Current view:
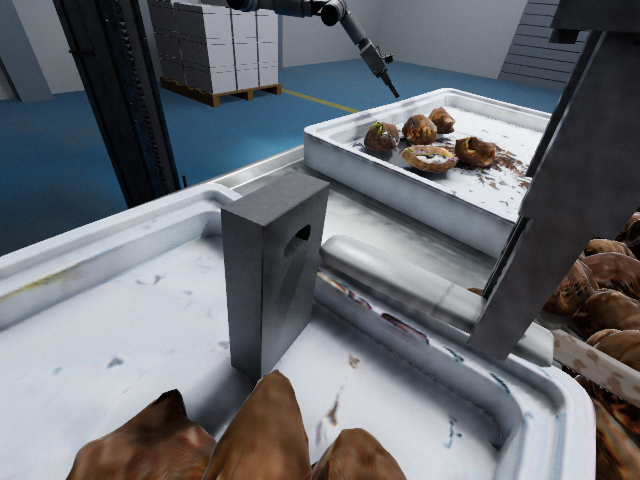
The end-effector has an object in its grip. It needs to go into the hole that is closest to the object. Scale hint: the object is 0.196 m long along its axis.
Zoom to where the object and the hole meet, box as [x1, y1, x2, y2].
[200, 120, 490, 410]
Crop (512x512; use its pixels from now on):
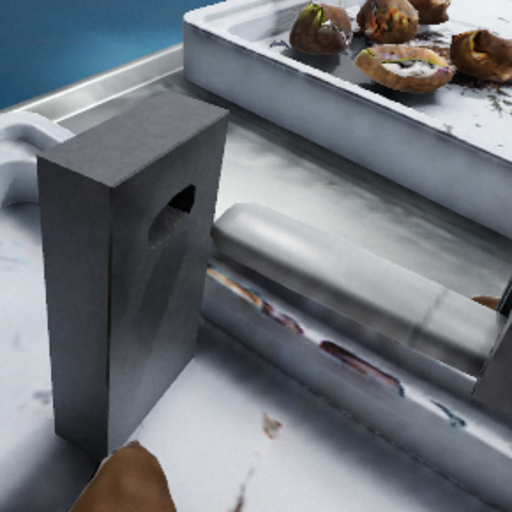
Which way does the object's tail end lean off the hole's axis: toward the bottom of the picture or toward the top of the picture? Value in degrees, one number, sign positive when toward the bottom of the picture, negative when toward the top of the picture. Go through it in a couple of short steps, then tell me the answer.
Leading end at (221, 217)
50 mm back along its center line: (397, 302)
If it were straight, that would be at (401, 292)
The difference has a component of 11.2 px toward the bottom of the picture
At about 4.18 px/mm, that's 11.2 / 4.18 = 2.7 mm
Its tail end leans asin(2.7 / 50) = 3° that way, so its leading end points toward the top of the picture
Final answer: 3
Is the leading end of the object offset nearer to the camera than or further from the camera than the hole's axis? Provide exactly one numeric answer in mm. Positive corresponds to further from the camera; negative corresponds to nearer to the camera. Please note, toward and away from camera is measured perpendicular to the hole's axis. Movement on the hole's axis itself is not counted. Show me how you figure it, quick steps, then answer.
Leading end at (221, 217), hole at (172, 215)
Gap along the axis ≈ 10.6 mm
Pushed straight in, it lands at (188, 204)
Its miss has a component of 9.3 px further from the camera
Scale that way ≈ 1.46 px/mm
Offset = 9.3 / 1.46 = 6.4 mm
Final answer: 6.4
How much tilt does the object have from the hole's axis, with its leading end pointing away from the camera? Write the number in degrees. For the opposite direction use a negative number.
2
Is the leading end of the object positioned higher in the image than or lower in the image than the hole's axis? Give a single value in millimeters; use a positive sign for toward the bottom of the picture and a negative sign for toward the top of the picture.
-4.6
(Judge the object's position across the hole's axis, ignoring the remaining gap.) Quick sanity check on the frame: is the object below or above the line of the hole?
Above
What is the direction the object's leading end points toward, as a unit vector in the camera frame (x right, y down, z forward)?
[-0.83, -0.40, 0.39]
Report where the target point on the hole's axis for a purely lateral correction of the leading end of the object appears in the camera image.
(206, 230)
